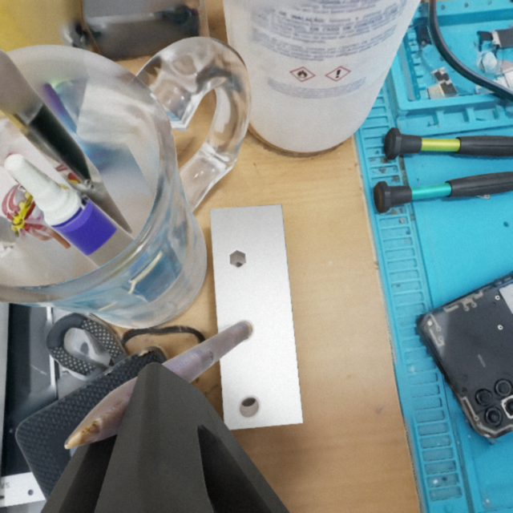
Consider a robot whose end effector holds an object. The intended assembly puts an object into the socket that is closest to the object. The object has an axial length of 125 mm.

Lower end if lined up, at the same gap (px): (243, 330)
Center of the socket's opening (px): (243, 330)
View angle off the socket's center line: 1 deg
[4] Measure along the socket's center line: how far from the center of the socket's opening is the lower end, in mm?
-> Can't tell exactly from nearly end-on: probably 3 to 24 mm. A side view would help.
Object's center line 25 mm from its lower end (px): (230, 338)
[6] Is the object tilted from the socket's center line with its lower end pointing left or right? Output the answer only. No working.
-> Right
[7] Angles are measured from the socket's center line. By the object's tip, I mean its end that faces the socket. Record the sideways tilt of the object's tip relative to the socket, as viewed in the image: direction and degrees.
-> Right, 11°
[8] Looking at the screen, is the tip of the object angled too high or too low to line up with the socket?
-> Too high
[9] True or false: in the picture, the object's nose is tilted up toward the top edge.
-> True
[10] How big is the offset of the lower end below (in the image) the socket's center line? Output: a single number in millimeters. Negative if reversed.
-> 0
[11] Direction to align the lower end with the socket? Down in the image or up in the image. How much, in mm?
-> 0 mm
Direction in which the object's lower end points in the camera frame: [0.16, 0.04, 0.99]
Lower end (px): (243, 329)
